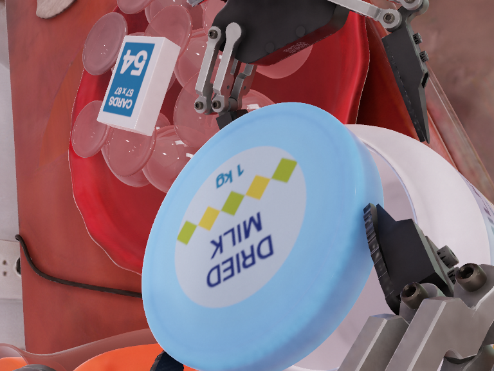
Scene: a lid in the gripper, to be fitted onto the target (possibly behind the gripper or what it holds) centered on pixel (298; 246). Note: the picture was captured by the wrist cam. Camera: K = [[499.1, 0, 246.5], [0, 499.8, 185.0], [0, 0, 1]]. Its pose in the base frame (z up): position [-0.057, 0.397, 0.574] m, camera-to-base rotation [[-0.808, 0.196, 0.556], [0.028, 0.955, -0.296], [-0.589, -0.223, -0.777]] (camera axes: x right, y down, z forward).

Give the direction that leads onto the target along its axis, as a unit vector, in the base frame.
[0.00, 0.00, -1.00]

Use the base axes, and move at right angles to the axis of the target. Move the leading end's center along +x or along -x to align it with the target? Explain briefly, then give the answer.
Move toward the bottom of the picture ≈ -0.2 mm, along [0.33, 0.94, 0.00]
Move to the far side ≈ -9.0 mm, along [0.94, -0.33, 0.00]
x: -0.2 × 0.33 + -9.0 × 0.94 = -8.5 mm
So: -x

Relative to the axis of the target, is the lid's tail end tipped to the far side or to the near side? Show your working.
Leading end at [259, 236]
10 mm back along its center line: [243, 227]
If it were straight, that would be at [245, 233]
The difference has a component of 3.4 px to the far side
At about 1.9 px/mm, that's 3.4 / 1.9 = 1.8 mm
Its tail end leans asin(1.8 / 10) = 10° that way, so its leading end points to the near side
So: far side

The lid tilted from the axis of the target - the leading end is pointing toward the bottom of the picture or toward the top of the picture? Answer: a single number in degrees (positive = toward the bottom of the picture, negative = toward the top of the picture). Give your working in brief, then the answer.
Leading end at [259, 236]
10 mm back along its center line: [243, 227]
If it were straight, that would be at [245, 233]
The difference has a component of 5.2 px toward the top of the picture
At about 2.41 px/mm, that's 5.2 / 2.41 = 2.2 mm
Its tail end leans asin(2.2 / 10) = 13° that way, so its leading end points toward the bottom of the picture
So: 13

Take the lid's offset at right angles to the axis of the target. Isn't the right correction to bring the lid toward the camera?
Yes

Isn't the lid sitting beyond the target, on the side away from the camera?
Yes

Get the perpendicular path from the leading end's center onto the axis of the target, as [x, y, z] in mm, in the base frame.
[-8.6, 2.9, 0.0]

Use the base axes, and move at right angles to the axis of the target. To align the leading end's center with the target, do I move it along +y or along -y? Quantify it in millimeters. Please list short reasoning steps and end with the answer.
Move toward the bottom of the picture ≈ -0.2 mm, along [0.33, 0.94, 0.00]
Move to the far side ≈ -9.0 mm, along [0.94, -0.33, 0.00]
y: -0.2 × 0.94 + -9.0 × -0.33 = 2.8 mm
So: 2.8 mm +y
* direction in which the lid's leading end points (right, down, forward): [0.65, 0.45, 0.61]
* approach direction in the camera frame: [0.59, 0.22, 0.78]
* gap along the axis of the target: 18.2 mm
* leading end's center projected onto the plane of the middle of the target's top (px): [281, 242]
